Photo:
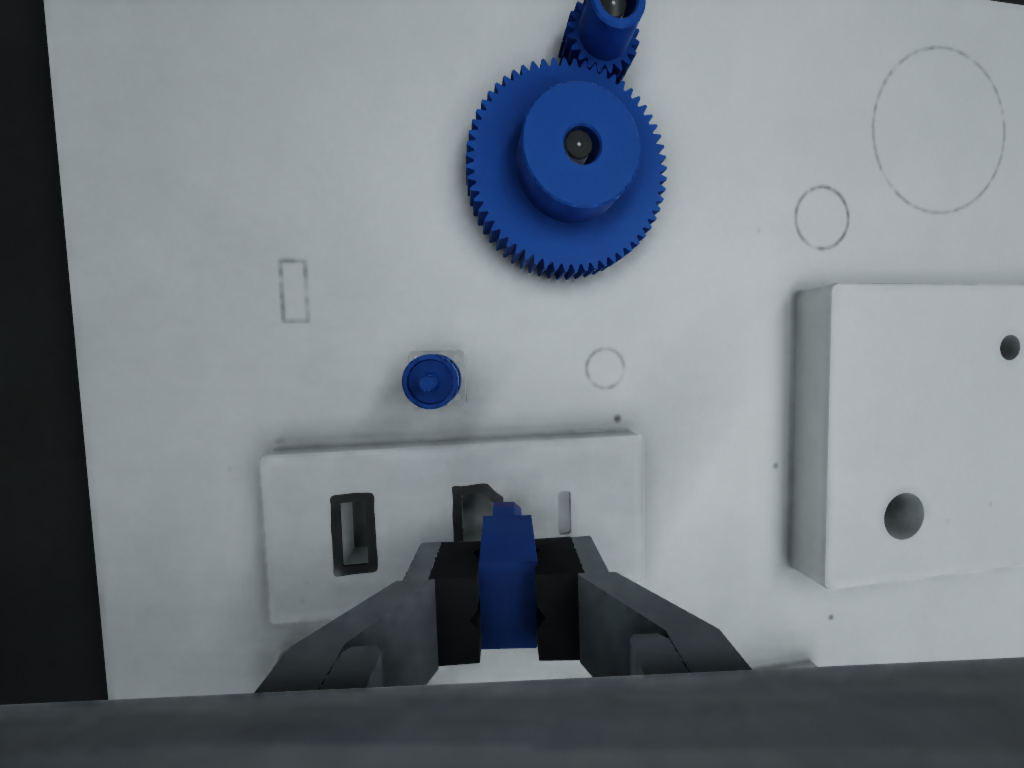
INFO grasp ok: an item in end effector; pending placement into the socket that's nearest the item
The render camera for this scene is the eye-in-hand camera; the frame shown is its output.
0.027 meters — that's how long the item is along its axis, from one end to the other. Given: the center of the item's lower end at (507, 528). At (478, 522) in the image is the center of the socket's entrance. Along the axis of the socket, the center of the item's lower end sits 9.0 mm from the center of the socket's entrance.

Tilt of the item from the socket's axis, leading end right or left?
right
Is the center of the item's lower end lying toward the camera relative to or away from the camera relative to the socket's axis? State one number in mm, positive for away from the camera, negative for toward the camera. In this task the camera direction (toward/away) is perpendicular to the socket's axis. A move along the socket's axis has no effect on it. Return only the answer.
-1
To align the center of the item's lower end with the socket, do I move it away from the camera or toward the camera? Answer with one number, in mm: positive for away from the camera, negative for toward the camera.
1
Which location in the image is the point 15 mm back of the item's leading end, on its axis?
(507, 565)
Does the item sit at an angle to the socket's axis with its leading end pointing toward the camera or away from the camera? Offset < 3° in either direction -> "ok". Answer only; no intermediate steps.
toward
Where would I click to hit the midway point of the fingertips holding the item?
(507, 564)
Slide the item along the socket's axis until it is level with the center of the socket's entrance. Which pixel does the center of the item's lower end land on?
(503, 514)
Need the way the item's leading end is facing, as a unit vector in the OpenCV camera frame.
[-0.02, -0.19, 0.98]
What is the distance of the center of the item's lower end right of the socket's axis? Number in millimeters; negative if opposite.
8
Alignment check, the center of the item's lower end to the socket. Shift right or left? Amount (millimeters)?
8 mm left
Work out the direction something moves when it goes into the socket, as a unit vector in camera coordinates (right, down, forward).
[-0.13, -0.05, 0.99]
